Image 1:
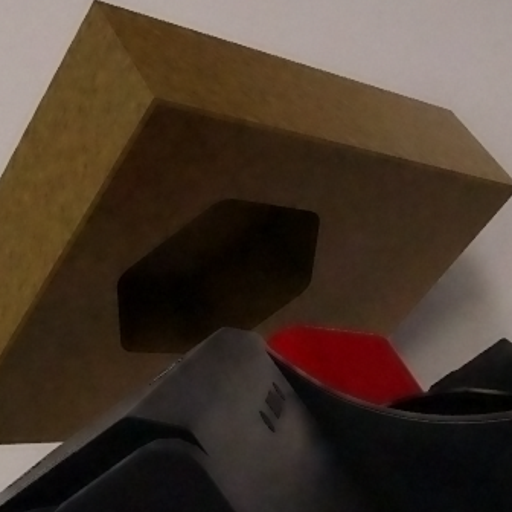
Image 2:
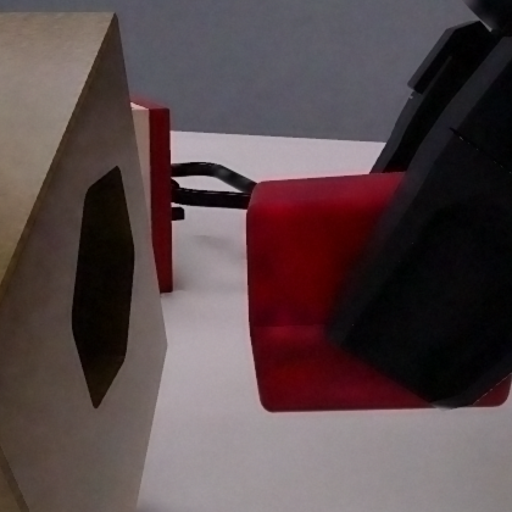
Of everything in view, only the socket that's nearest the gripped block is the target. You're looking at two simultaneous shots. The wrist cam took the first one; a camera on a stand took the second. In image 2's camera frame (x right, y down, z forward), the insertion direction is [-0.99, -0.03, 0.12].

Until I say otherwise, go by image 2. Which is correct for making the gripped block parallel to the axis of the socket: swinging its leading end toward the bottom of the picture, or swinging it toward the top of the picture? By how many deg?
5 deg up
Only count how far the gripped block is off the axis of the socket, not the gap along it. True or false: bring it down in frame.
False
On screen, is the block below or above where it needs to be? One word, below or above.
below
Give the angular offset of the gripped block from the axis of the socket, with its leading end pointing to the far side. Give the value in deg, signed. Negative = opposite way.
1
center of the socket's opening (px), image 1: (220, 283)
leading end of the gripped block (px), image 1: (284, 400)
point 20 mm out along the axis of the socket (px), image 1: (265, 362)
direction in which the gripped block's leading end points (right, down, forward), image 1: [-0.39, -0.64, 0.66]
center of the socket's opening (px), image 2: (107, 283)
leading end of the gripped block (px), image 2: (256, 294)
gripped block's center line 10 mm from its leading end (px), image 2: (311, 291)
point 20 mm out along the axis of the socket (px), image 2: (212, 287)
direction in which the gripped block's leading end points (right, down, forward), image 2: [-0.99, 0.05, 0.13]
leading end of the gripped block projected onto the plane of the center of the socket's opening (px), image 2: (107, 288)
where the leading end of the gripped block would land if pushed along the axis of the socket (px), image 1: (219, 286)
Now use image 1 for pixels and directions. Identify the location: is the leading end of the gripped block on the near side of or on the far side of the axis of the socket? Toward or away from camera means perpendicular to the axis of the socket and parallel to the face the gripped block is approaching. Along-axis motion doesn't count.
far side
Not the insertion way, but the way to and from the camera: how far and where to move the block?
1 mm closer to the camera
